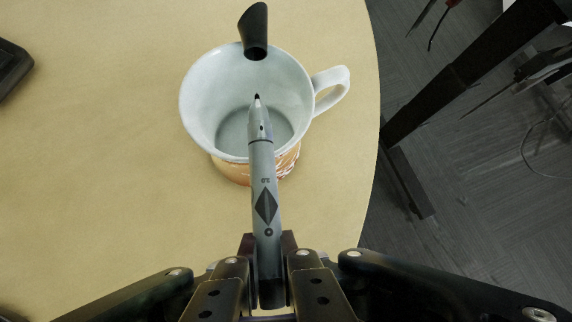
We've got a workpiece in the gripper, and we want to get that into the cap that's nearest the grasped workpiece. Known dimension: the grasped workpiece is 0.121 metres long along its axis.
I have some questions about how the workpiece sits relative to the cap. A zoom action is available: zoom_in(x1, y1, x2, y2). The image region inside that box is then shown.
zoom_in(200, 30, 330, 160)
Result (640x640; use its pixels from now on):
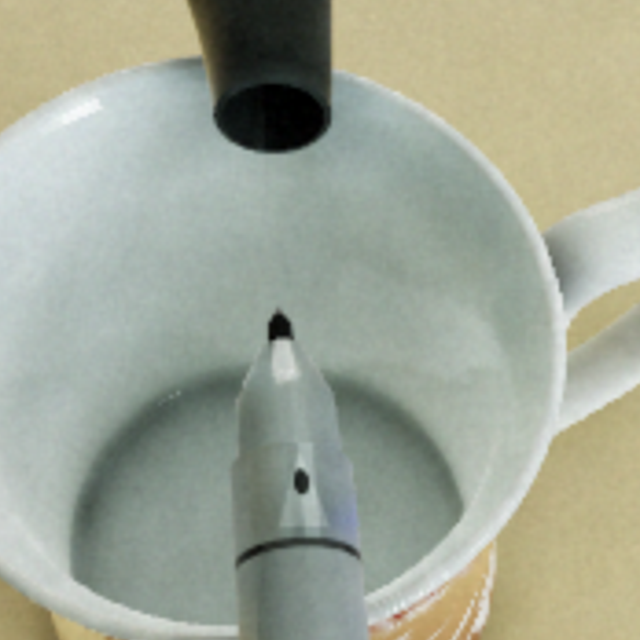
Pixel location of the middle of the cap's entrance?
[273, 117]
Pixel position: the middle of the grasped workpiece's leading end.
[278, 306]
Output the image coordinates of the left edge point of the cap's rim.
[221, 116]
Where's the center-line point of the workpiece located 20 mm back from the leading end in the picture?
[288, 442]
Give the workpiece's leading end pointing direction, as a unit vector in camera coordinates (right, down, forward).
[-0.10, -0.94, 0.34]
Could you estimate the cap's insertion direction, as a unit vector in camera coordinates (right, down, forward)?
[-0.05, -0.96, 0.26]
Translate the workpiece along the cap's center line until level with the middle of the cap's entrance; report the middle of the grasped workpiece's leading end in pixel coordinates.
[274, 105]
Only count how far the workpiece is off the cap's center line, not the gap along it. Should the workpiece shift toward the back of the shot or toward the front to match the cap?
Toward the back
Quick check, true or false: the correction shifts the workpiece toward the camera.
False
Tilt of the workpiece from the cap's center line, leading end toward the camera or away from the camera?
Away
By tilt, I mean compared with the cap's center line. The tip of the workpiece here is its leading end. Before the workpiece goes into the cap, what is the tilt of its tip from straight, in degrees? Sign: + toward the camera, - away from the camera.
-5°
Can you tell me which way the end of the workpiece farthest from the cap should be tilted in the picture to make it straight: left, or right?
Left
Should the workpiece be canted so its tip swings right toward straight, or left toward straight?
Right
